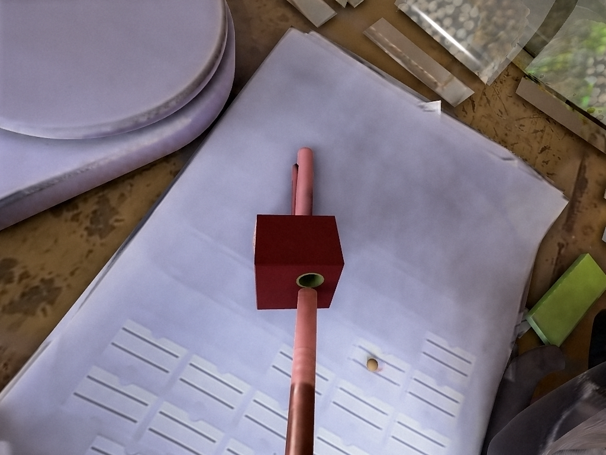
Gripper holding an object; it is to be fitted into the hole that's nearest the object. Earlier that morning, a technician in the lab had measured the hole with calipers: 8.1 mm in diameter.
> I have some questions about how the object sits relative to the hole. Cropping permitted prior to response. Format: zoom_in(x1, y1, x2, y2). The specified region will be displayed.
zoom_in(240, 220, 380, 360)
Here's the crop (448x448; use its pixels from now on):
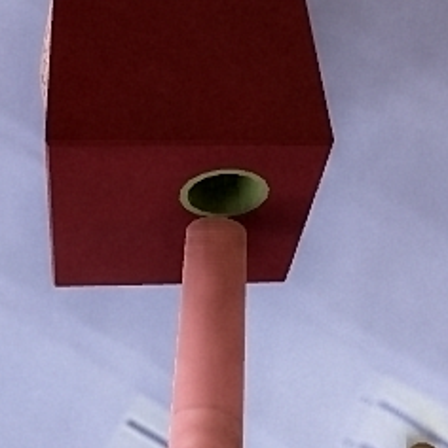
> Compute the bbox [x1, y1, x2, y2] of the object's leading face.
[187, 208, 246, 241]
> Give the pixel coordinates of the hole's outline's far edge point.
[225, 213]
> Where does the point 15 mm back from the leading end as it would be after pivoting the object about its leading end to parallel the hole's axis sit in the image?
[228, 356]
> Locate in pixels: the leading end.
[216, 225]
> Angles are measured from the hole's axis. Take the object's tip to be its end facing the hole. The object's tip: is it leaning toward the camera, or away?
away
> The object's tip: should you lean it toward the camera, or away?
toward
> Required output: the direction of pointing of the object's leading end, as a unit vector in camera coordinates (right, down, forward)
[0.06, -0.71, 0.71]
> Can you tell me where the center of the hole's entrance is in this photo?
[224, 194]
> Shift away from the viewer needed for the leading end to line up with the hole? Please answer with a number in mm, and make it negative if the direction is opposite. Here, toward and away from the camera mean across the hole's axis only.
-4
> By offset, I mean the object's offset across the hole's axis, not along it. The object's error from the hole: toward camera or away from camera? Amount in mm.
Away from camera, 4 mm.
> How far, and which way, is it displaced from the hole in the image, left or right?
1 mm left
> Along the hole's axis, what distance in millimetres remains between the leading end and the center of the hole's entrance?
1 mm
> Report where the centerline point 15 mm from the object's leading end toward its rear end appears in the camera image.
[209, 353]
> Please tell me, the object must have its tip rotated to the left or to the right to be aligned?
To the left.
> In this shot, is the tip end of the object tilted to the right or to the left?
It's tilted to the right.
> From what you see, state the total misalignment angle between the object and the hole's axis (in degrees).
7.9
